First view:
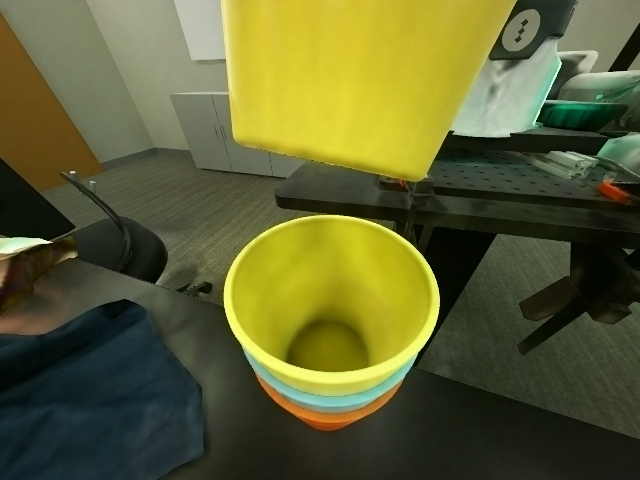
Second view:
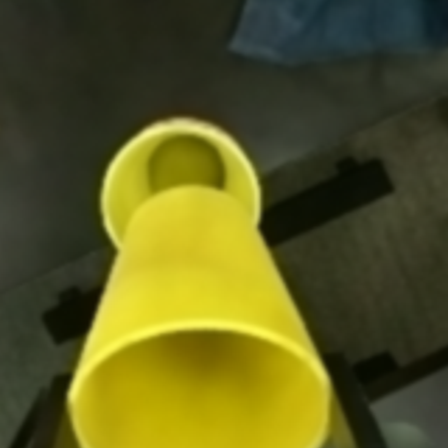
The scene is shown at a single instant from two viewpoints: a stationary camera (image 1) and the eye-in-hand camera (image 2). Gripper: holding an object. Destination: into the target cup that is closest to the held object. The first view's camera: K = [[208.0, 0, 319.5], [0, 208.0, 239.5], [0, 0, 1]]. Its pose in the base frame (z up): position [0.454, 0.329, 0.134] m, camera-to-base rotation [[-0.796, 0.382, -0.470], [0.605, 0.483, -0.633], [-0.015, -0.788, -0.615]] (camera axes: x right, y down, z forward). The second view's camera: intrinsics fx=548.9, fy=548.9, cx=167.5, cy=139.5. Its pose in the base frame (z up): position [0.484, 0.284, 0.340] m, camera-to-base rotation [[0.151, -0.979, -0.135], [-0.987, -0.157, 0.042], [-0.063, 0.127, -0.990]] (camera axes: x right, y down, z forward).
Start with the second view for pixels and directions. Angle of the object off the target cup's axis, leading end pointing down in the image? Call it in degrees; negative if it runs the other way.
-21

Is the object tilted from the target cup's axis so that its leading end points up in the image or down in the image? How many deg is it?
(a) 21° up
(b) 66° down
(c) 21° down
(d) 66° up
a

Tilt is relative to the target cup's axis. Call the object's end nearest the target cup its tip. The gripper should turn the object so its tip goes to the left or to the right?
So the tip goes to the right.

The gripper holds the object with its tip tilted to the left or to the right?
The tip is tilted to the left.

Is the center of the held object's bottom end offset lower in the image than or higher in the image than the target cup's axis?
Lower

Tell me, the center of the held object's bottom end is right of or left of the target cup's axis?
Right

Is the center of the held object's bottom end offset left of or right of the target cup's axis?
Right
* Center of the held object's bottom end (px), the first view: [328, 163]
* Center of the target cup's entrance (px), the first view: [329, 266]
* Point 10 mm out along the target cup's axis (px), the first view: [329, 247]
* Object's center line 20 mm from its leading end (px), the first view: [343, 89]
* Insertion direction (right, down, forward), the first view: [0.01, 0.79, 0.62]
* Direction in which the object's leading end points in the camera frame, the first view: [-0.19, 0.92, 0.34]
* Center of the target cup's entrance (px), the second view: [180, 204]
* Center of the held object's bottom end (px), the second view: [191, 238]
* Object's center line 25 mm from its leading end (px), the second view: [193, 279]
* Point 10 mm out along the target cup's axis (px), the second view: [179, 209]
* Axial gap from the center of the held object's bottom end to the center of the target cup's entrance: 37.1 mm
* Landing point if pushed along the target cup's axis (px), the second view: [192, 215]
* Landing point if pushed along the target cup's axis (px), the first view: [327, 252]
